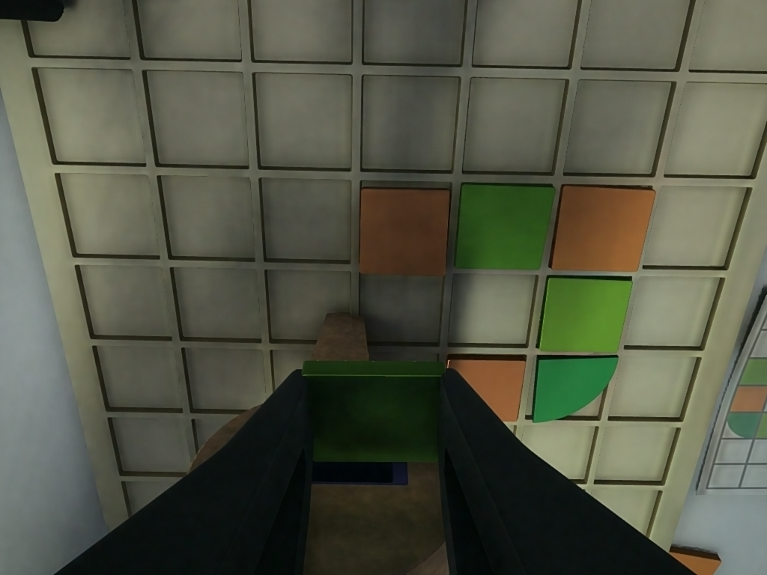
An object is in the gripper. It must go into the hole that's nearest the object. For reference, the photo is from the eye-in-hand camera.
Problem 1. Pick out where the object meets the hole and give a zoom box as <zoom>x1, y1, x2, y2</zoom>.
<zoom>150, 145, 580, 575</zoom>
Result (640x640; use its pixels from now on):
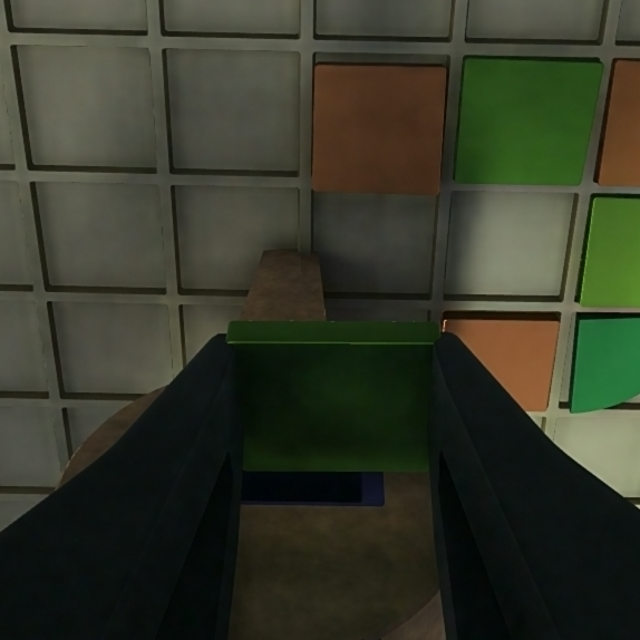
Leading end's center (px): [336, 460]
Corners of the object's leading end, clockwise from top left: [243, 449], [428, 449], [430, 473], [241, 472]
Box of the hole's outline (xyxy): [159, 467, 362, 502]
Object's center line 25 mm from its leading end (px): [338, 338]
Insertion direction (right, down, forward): [-0.02, 0.90, 0.44]
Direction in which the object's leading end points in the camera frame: [-0.02, 0.77, 0.64]
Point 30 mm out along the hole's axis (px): [258, 311]
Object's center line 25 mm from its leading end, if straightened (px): [338, 308]
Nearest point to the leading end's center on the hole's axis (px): [261, 441]
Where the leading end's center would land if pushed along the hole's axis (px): [335, 504]
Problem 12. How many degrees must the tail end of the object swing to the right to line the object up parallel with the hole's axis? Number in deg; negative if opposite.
0.8
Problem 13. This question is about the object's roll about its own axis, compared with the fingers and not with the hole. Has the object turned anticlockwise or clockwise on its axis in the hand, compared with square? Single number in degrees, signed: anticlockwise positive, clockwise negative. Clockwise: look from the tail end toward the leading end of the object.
-0.3
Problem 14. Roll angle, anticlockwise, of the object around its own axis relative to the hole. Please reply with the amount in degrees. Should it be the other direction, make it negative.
0.7
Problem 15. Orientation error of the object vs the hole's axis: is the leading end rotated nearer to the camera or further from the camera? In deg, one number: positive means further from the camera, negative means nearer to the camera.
13.3
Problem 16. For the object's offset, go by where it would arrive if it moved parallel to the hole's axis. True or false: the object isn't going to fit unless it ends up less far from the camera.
False
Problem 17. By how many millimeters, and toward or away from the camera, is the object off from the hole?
4.4 mm toward the camera.
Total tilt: 13.4°
